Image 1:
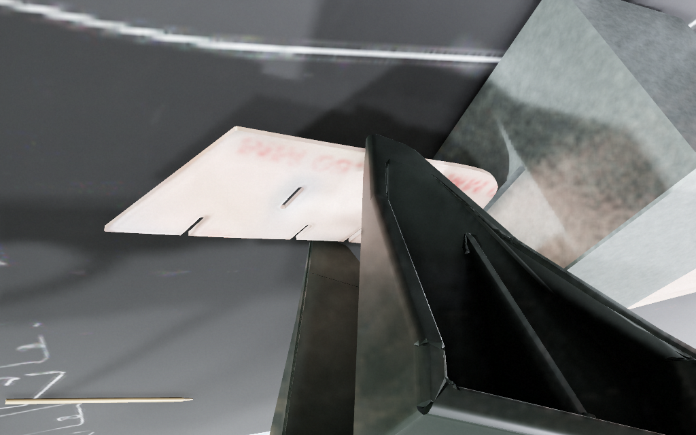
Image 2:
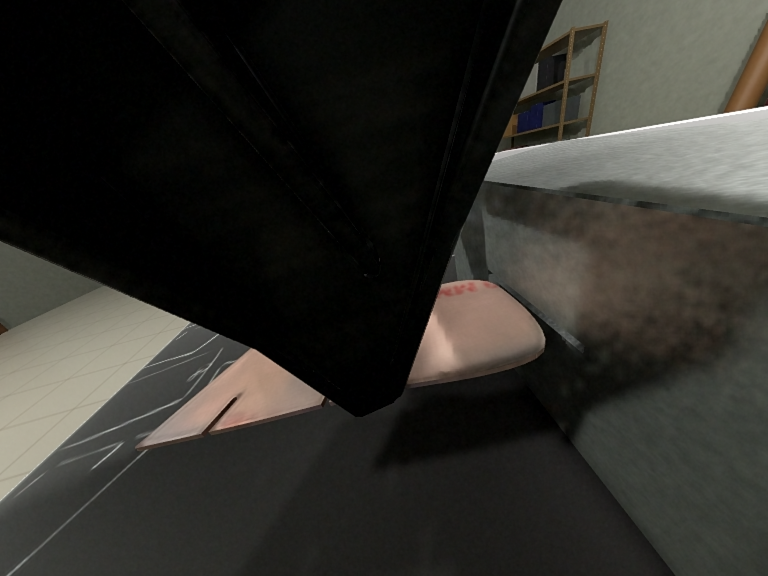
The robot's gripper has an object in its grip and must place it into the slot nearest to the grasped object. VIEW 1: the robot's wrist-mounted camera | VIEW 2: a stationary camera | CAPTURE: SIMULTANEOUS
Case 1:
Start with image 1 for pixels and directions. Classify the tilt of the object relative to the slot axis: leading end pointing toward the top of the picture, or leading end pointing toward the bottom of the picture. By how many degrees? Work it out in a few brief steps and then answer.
Leading end at [477, 212]
50 mm back along its center line: [333, 204]
If it were straight, that would be at [333, 205]
The difference has a component of 0.8 px toward the top of the picture
At about 3.53 px/mm, that's 0.8 / 3.53 = 0.2 mm
Its tail end leans asin(0.2 / 50) = 0° that way
Final answer: 0°

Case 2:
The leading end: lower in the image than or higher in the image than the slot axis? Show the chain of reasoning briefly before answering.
Leading end at [477, 212], slot at [484, 209]
Gap along the axis ≈ 2.5 mm
Pushed straight in, it lands at [484, 212]
Its miss has a component of 2.7 px toward the bottom of the picture
Scale that way ≈ 3.07 px/mm
Offset = 2.7 / 3.07 = 0.9 mm
Final answer: Lower

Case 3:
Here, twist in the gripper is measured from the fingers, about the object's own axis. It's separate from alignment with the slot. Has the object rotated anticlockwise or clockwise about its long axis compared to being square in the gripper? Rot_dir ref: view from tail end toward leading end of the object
Clockwise

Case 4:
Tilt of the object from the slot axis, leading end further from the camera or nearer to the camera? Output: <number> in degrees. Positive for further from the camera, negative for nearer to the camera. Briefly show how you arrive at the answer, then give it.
Leading end at [477, 212]
50 mm back along its center line: [333, 204]
If it were straight, that would be at [333, 205]
The difference has a component of 0.3 px nearer to the camera
At about 1.26 px/mm, that's 0.3 / 1.26 = 0.2 mm
Its tail end leans asin(0.2 / 50) = 0° that way
Final answer: 0
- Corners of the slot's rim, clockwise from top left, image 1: [522, 163], [525, 169], [453, 247], [451, 242]
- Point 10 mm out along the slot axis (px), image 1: [458, 208]
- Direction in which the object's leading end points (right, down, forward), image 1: [0.92, 0.04, 0.39]
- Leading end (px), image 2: [516, 302]
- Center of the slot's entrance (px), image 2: [523, 300]
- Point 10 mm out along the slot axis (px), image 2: [491, 309]
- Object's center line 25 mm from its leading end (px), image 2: [435, 324]
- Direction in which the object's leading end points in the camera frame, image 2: [0.96, -0.28, -0.03]
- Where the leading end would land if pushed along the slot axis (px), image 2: [524, 299]
